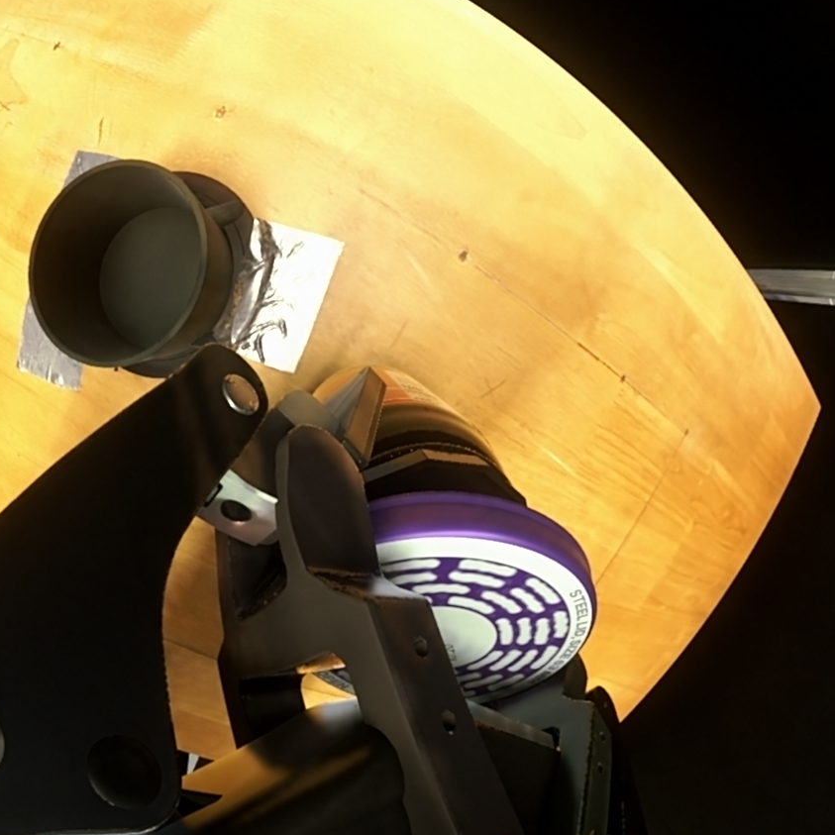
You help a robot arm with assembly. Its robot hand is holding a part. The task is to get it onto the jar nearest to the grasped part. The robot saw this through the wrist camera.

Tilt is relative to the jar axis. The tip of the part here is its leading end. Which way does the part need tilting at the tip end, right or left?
Left
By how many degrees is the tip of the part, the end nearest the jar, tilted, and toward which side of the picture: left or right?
18° to the right
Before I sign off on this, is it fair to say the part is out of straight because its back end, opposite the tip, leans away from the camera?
Yes
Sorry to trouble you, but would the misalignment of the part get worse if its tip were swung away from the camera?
No
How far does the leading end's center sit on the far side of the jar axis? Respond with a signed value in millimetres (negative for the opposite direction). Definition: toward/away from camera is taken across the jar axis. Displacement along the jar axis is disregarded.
-5
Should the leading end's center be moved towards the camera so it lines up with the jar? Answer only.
No
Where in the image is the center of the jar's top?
(431, 565)
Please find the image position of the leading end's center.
(436, 612)
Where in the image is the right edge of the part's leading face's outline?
(591, 574)
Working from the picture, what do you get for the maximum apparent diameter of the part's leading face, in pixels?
311 px
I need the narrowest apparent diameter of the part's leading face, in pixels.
193 px
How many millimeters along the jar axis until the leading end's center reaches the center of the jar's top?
23 mm
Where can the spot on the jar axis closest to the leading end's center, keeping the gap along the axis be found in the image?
(459, 619)
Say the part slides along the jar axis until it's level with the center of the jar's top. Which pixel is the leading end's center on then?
(411, 557)
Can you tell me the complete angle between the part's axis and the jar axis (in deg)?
19 deg
